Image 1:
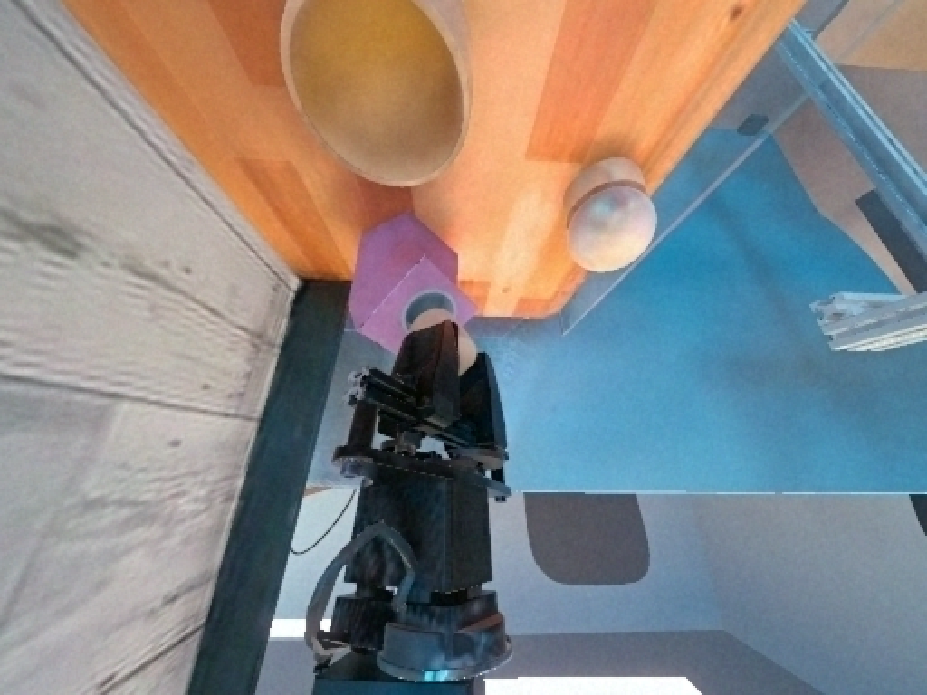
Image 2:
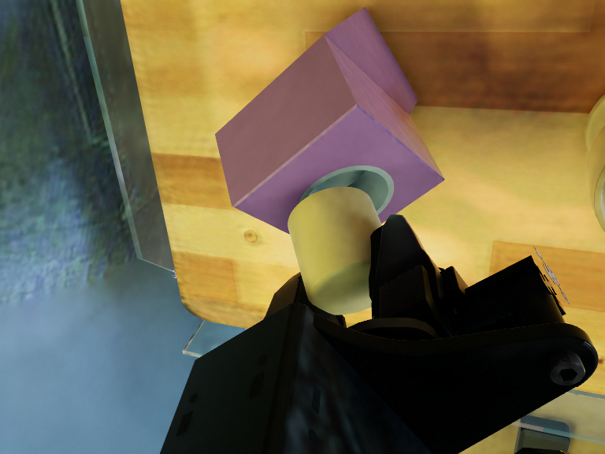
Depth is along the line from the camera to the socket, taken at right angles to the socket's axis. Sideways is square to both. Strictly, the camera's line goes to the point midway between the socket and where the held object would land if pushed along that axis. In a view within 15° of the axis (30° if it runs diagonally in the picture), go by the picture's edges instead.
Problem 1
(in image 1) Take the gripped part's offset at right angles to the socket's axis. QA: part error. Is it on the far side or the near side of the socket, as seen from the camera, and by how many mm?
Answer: Far side, 6 mm
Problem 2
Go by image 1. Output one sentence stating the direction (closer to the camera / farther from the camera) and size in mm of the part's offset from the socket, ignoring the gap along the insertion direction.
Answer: The part is 6 mm farther from the camera.
